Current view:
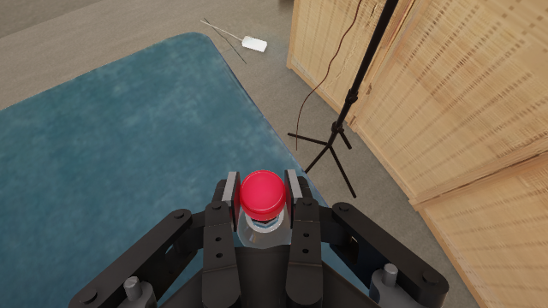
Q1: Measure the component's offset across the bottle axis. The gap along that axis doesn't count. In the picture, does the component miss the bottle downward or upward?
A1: It misses upward in the picture.
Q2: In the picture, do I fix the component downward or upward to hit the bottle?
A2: Fix it downward in the picture.
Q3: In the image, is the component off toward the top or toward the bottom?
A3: Top
